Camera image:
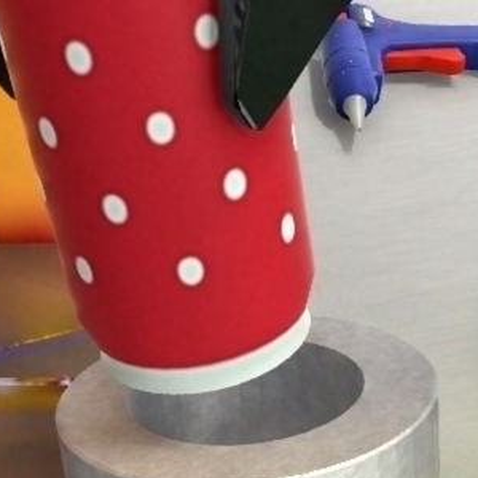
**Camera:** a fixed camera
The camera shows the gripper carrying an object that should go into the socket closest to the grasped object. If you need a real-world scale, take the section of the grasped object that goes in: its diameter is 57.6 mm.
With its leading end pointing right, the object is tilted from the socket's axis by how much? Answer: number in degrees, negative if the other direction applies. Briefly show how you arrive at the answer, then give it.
Leading end at [205, 334]
50 mm back along its center line: [164, 141]
If it were straight, that would be at [181, 131]
The difference has a component of 17.1 px left
At about 4.49 px/mm, that's 17.1 / 4.49 = 3.8 mm
Its tail end leans asin(3.8 / 50) = 4° that way, so its leading end points right
Answer: 4

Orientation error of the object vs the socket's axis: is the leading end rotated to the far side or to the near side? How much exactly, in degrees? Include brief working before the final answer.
If it were straight, the object would be seen about 67° from end-on
It's seen about 61° from end-on
Its tail end leans 67 - 61 = 6° to the near side, so its leading end points to the far side
Answer: 6 degrees to the far side

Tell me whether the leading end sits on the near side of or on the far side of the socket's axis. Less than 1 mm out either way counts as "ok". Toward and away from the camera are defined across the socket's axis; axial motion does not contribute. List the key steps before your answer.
Leading end at [205, 334], socket at [245, 387]
Gap along the axis ≈ 14.0 mm
Pushed straight in, it lands at [211, 386]
Its miss has a component of 4.9 px to the far side
Scale that way ≈ 1.75 px/mm
Offset = 4.9 / 1.75 = 2.8 mm
Answer: far side
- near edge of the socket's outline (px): [253, 444]
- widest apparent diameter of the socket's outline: 238 px
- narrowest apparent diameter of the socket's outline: 104 px
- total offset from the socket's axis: 8.7 mm
